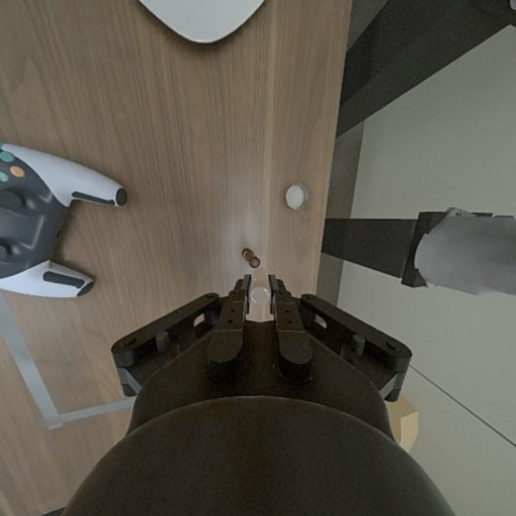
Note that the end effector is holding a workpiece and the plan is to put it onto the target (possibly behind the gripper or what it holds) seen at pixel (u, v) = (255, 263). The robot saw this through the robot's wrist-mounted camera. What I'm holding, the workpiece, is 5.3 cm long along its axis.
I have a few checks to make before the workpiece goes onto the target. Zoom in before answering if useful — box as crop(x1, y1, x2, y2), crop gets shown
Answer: crop(210, 220, 320, 330)
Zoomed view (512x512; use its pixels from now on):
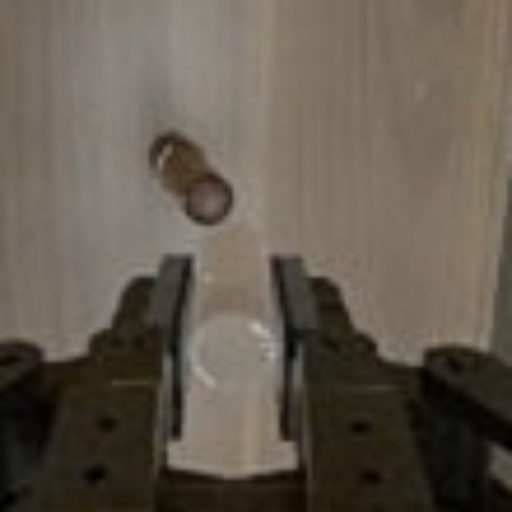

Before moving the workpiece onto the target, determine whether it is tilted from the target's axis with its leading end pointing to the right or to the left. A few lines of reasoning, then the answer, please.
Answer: Leading end at (231, 252)
50 mm back along its center line: (232, 347)
If it were straight, that would be at (297, 341)
The difference has a component of 63.4 px to the left
At about 4.93 px/mm, that's 63.4 / 4.93 = 12.9 mm
Its tail end leans asin(12.9 / 50) = 15° that way, so its leading end points to the right
Final answer: Right

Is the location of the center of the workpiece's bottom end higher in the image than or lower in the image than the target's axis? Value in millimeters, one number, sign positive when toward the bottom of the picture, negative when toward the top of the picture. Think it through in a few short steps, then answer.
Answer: Leading end at (231, 252), target at (211, 203)
Gap along the axis ≈ 19.3 mm
Pushed straight on, it lands at (213, 229)
Its miss has a component of 25.9 px toward the bottom of the picture
Scale that way ≈ 3.37 px/mm
Offset = 25.9 / 3.37 = 7.7 mm
Final answer: 7.7

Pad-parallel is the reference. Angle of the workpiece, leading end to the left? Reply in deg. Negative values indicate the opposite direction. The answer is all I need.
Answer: 1
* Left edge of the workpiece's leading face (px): (196, 252)
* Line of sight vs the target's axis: 21°
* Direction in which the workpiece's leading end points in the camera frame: [0.01, -0.26, 0.96]
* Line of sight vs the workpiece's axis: 21°
